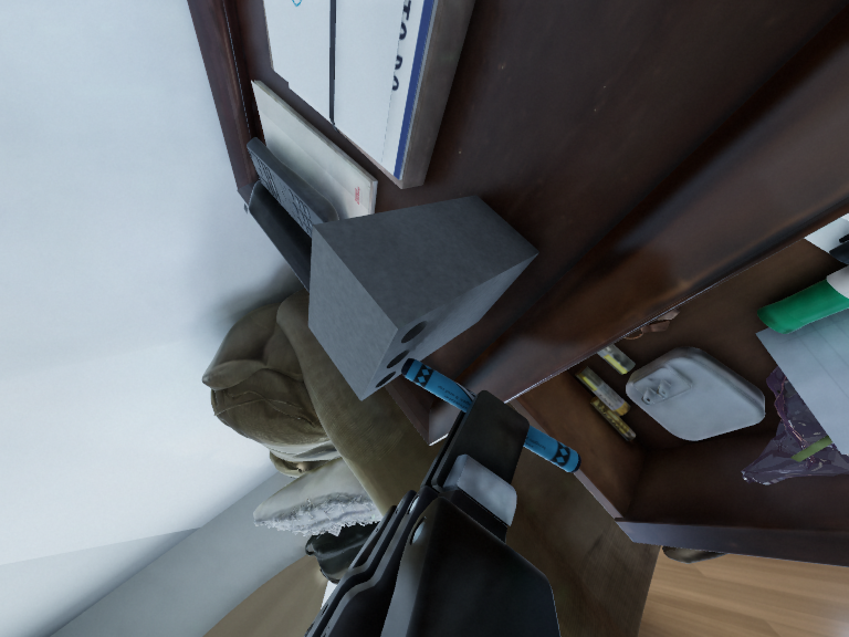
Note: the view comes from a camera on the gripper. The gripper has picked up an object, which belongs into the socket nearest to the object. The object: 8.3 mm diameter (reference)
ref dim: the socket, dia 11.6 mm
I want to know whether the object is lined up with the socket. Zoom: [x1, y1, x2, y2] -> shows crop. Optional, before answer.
[360, 330, 480, 450]
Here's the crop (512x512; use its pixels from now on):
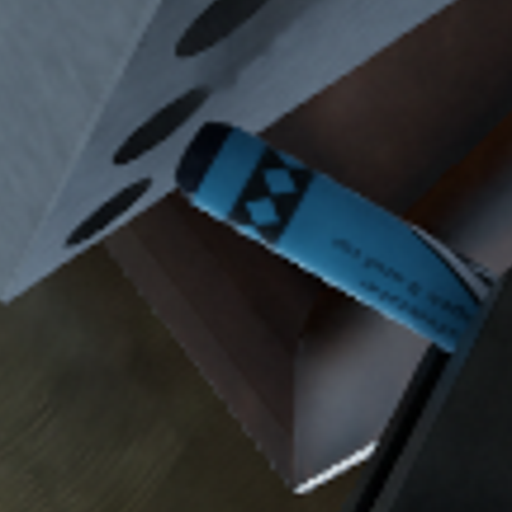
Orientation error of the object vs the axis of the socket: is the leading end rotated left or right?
Left
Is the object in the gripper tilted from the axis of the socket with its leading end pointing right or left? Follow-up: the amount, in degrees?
Left, 21.4 deg
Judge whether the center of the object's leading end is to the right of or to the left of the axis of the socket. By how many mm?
Right, 0.4 mm
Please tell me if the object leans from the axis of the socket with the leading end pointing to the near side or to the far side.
Near side
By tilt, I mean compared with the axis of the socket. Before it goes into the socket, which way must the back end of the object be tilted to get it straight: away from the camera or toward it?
The back end must be tilted 7.8° toward the camera.
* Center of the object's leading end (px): (185, 147)
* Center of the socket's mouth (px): (162, 125)
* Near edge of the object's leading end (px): (185, 144)
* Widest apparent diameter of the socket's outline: 126 px
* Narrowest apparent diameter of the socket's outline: 26 px
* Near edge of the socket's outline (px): (154, 114)
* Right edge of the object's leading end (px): (204, 114)
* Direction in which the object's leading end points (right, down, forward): [-0.87, -0.49, 0.06]
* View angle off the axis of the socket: 78.0 deg
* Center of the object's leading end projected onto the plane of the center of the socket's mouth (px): (168, 126)
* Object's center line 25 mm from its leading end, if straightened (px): (358, 364)
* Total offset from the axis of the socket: 2.3 mm
